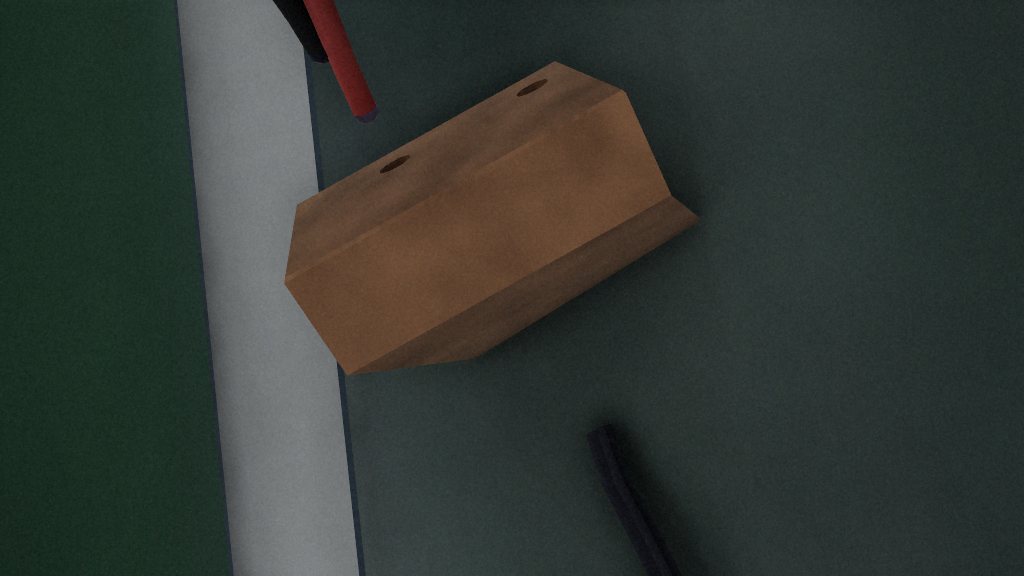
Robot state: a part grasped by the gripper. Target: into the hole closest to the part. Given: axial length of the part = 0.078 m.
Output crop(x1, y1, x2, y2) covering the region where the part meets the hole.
crop(260, 10, 490, 240)
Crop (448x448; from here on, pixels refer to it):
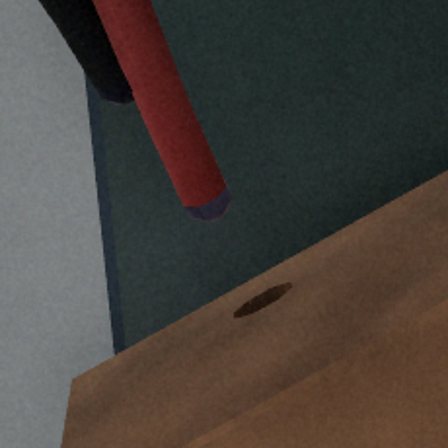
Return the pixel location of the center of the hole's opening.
[262, 300]
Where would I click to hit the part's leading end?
[216, 216]
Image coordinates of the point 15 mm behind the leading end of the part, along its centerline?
[153, 93]
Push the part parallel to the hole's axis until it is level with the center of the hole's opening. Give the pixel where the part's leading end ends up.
[264, 299]
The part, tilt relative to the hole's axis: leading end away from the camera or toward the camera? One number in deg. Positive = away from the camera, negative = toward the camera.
19
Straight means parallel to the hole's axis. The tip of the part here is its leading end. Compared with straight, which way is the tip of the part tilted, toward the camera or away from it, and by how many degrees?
Away from the camera, 19°
